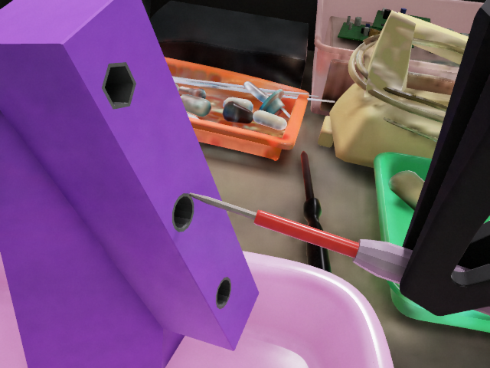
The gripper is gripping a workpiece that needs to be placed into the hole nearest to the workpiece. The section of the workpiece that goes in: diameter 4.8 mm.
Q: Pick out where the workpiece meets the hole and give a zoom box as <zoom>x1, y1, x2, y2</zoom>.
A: <zoom>140, 140, 270, 270</zoom>
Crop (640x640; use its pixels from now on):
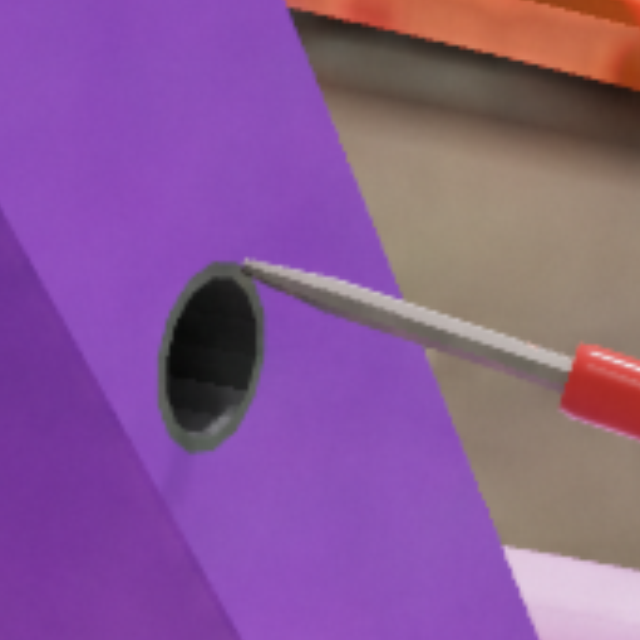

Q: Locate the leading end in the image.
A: (243, 265)

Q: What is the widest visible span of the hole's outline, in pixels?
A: 162 px

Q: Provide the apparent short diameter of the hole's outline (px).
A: 86 px

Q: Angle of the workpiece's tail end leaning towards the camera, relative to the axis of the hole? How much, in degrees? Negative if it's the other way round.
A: -20.5

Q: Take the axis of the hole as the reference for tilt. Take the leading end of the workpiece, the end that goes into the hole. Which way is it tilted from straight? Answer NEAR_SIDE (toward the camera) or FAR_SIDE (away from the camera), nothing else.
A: NEAR_SIDE

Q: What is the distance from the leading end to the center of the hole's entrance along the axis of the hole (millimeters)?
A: 1 mm

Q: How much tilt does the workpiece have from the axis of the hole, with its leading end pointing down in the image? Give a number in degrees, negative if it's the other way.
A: -8.9

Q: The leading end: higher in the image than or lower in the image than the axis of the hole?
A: Higher

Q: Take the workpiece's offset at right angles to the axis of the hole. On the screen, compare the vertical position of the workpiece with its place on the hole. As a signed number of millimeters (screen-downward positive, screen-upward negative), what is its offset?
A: -6 mm

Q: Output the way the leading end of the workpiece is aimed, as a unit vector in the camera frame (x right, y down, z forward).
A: [-0.94, -0.31, 0.10]

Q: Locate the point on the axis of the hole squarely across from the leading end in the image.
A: (227, 360)

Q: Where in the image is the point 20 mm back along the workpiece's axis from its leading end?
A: (539, 366)

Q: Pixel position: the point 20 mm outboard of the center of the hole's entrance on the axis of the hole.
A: (491, 408)

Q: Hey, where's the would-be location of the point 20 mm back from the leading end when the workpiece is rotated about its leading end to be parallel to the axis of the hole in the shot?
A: (524, 311)

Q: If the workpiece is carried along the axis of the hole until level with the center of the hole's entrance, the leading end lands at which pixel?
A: (228, 263)

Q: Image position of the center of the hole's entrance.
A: (212, 357)
